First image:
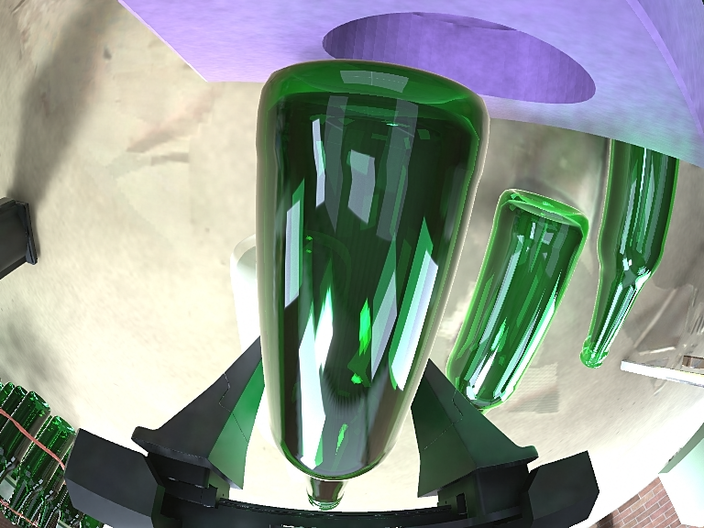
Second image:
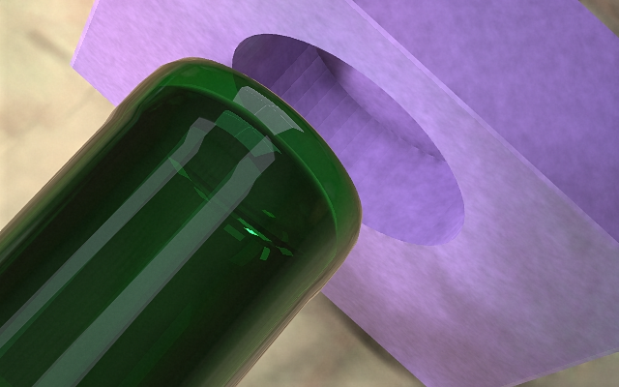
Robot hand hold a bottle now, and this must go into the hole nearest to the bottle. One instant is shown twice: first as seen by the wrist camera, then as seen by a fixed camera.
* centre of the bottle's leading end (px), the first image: [378, 81]
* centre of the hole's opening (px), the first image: [458, 67]
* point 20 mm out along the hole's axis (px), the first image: [448, 141]
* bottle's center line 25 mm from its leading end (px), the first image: [368, 162]
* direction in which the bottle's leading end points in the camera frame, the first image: [0.11, -0.90, -0.43]
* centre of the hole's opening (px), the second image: [344, 143]
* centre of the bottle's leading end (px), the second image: [268, 144]
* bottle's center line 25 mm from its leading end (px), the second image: [203, 216]
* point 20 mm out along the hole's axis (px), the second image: [293, 203]
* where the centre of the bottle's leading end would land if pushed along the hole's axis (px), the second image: [281, 129]
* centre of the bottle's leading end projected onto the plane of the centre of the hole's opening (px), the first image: [380, 64]
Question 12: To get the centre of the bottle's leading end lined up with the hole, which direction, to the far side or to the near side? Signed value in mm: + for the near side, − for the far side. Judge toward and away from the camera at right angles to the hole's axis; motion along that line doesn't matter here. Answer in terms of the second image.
19.1
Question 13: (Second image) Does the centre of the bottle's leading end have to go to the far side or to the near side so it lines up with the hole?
near side
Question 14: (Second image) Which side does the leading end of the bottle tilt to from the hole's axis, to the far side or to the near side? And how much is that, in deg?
0 degrees
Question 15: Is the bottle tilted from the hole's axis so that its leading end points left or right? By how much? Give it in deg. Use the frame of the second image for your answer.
0 degrees
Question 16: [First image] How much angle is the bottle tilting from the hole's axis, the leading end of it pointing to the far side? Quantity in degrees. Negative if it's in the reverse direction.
0
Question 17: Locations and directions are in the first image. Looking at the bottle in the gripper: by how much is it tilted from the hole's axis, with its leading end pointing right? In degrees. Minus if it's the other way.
0
